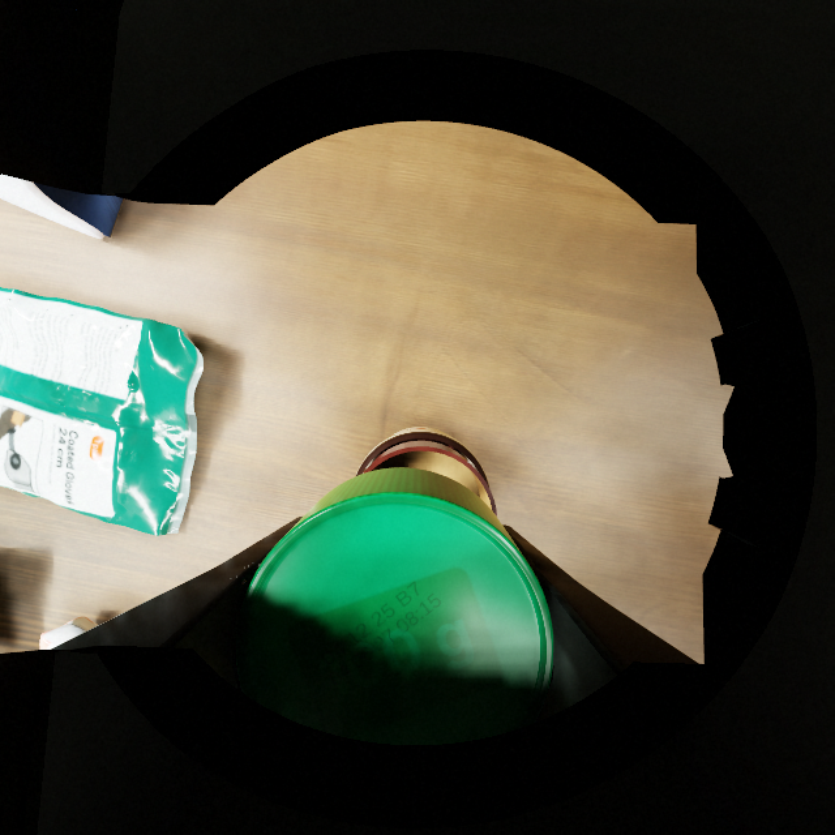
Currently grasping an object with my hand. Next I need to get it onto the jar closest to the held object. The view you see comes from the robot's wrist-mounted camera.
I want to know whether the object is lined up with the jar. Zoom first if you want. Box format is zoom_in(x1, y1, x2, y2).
zoom_in(170, 310, 570, 710)
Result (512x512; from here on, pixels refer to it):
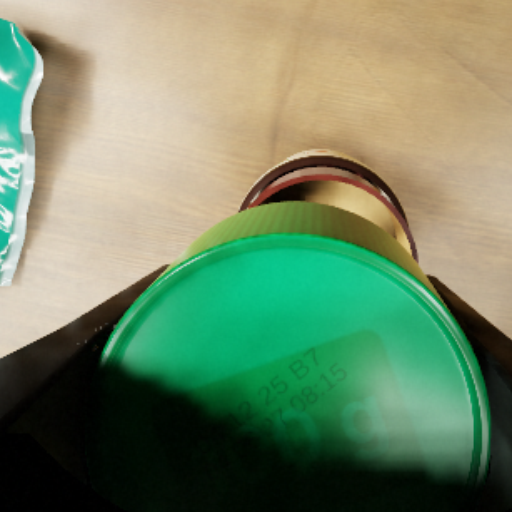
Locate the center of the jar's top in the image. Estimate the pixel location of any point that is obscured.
(321, 272)
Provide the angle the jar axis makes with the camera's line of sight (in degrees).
21.5 degrees
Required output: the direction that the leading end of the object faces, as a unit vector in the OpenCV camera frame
[0.00, -0.03, 1.00]
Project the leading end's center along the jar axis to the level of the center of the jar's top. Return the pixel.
(301, 295)
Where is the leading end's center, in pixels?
(296, 348)
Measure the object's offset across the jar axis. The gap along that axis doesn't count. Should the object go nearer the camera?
Yes
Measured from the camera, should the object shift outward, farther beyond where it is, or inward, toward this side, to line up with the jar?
Inward
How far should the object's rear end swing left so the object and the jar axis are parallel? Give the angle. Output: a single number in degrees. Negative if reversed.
0.4
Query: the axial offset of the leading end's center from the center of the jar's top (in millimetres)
26.5 mm
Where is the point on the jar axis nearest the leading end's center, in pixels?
(322, 317)
